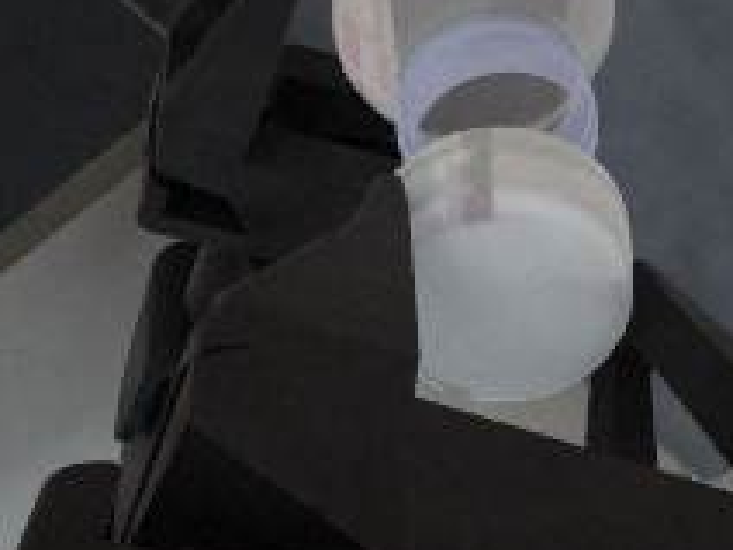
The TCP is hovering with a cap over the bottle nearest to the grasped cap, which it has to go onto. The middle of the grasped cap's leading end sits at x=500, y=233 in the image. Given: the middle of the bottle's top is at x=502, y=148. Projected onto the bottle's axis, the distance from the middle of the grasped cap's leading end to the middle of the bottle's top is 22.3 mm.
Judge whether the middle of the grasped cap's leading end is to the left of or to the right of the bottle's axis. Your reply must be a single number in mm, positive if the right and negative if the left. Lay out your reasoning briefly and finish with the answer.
Leading end at x=500, y=233, bottle at x=502, y=148
Gap along the axis ≈ 22.3 mm
Pushed straight on, it lands at x=483, y=149
Its miss has a component of 18.2 px to the left
Scale that way ≈ 5.61 px/mm
Offset = 18.2 / 5.61 = 3.2 mm
Final answer: -3.2
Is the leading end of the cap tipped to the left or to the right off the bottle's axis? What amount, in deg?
Right, 5°
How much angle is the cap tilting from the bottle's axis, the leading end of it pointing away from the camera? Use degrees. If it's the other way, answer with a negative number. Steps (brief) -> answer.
If it were straight, the cap would be seen about 43° from end-on
It's seen about 35° from end-on
Its rear end leans 43 - 35 = 8° nearer to the camera, so its leading end points further from the camera
Final answer: 8
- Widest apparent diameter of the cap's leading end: 254 px
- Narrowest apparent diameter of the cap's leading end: 208 px
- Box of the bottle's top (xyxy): [404, 66, 598, 221]
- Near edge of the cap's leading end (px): x=479, y=123
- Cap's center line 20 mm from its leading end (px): x=502, y=310
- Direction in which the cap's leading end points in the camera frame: [0.01, -0.60, 0.80]
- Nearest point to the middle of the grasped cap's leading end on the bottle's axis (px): x=520, y=232
